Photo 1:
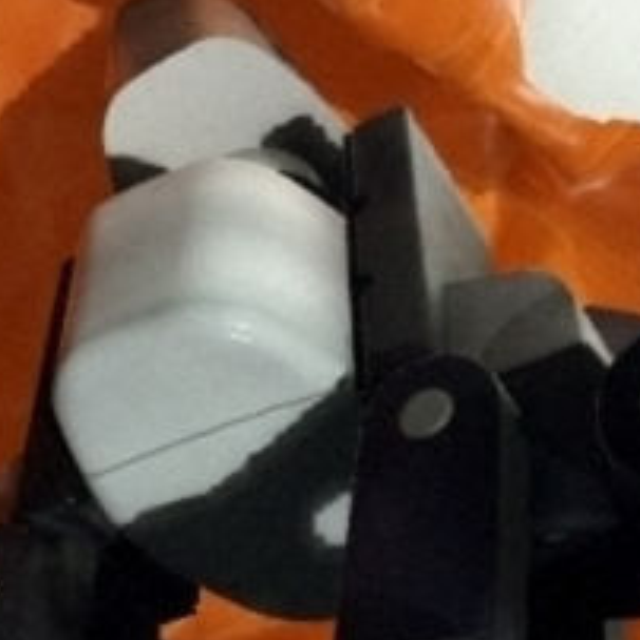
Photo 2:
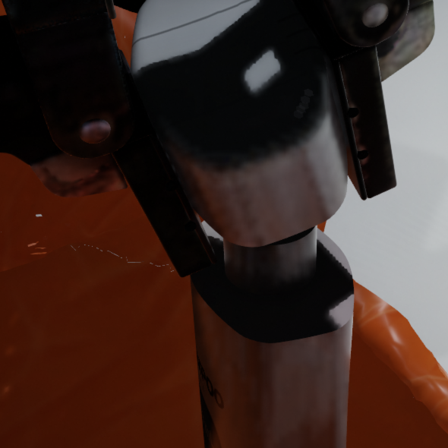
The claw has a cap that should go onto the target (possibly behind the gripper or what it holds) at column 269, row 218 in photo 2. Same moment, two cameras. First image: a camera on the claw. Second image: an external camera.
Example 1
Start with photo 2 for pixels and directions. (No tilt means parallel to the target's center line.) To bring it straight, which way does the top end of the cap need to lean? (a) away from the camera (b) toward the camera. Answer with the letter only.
a
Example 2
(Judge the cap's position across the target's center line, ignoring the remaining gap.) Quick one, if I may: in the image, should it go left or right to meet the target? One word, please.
right
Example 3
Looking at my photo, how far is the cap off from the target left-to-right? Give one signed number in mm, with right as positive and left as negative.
-2.7 mm
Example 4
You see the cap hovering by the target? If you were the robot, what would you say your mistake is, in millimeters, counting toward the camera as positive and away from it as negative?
+3.2 mm
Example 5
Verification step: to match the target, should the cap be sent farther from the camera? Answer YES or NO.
YES
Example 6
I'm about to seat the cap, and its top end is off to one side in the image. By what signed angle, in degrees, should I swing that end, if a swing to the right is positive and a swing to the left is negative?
12°
